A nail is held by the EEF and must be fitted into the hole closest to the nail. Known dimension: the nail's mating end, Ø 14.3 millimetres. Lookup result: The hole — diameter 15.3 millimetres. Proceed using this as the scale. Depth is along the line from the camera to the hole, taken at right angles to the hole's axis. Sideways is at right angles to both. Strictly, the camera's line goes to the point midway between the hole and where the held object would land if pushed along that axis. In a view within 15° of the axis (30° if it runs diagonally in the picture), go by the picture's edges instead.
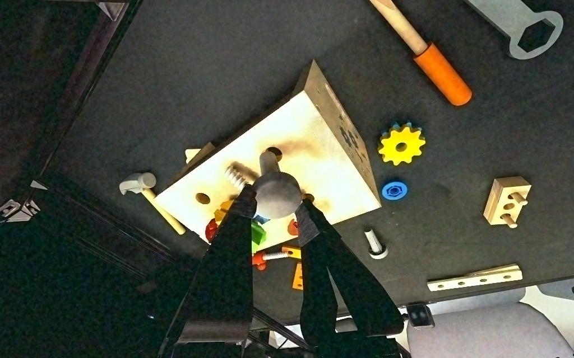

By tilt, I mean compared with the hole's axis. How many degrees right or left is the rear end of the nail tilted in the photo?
16.9° right.

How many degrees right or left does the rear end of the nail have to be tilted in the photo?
16.9° left.

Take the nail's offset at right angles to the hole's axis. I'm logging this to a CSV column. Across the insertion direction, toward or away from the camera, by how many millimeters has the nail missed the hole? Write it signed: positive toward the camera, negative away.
-1.5

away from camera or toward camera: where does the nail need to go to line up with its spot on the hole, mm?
toward camera, 1.5 mm

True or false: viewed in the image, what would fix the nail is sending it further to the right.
True

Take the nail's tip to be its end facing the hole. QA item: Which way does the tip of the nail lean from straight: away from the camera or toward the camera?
The tip leans 9.1° away from the camera.
